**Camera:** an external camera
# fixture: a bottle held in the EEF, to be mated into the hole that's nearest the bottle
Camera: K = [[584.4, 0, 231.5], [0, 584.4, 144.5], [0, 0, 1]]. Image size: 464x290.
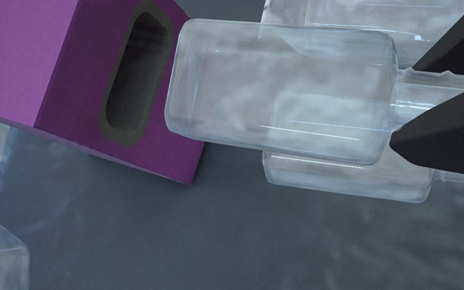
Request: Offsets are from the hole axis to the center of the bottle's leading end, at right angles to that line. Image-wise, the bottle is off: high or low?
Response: High
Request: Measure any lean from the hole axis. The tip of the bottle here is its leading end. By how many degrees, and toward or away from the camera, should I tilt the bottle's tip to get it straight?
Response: 2 degrees, toward the camera.
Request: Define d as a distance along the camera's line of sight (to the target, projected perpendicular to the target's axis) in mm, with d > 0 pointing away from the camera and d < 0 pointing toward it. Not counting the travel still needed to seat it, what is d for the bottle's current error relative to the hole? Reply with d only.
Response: 4.2
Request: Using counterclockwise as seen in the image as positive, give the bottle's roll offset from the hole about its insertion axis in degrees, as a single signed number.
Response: 4
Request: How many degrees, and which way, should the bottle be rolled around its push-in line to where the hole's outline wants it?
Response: 4° clockwise.
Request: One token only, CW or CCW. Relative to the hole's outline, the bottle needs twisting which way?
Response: CW
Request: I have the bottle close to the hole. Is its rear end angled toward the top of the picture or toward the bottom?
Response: Top
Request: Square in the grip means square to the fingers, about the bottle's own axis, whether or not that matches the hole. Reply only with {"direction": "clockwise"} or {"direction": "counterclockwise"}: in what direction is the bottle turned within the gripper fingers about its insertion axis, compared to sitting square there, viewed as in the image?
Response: {"direction": "counterclockwise"}
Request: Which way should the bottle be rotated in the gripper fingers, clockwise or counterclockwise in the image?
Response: Clockwise
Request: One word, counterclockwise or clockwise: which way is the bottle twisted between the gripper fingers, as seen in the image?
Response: counterclockwise
